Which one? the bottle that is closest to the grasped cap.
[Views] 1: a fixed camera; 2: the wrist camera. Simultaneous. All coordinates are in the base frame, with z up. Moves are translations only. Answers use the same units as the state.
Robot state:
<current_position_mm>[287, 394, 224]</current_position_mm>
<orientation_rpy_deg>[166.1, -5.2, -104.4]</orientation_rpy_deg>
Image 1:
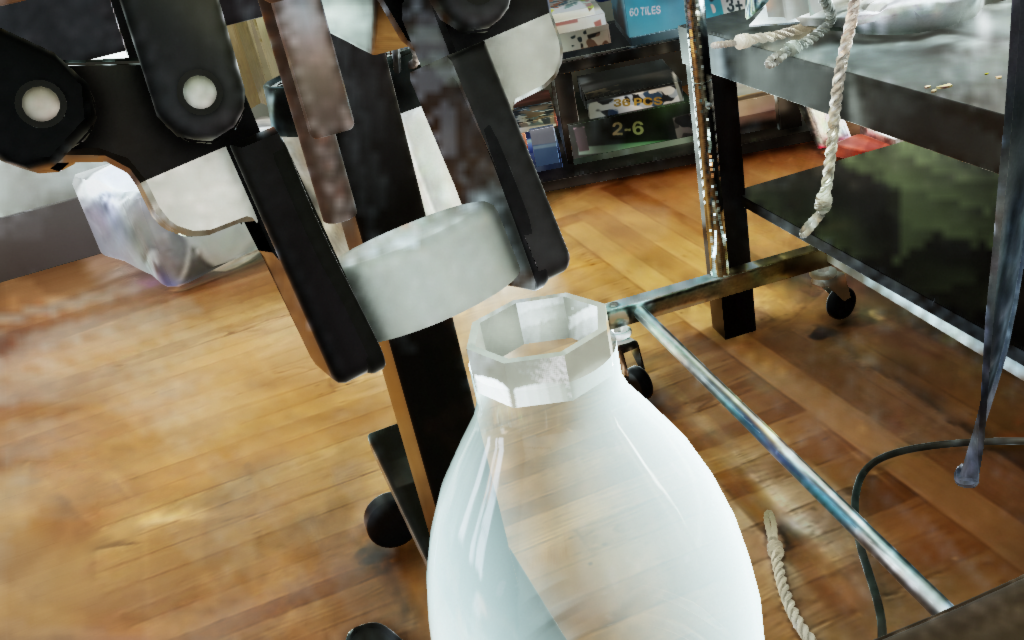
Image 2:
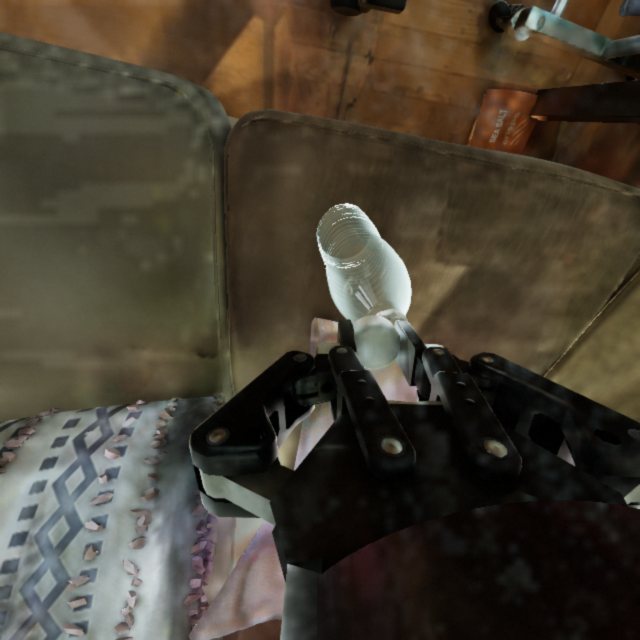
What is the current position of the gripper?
[287, 394, 224]
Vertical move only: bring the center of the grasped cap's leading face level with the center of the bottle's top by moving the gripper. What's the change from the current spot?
[0, 0, -9]
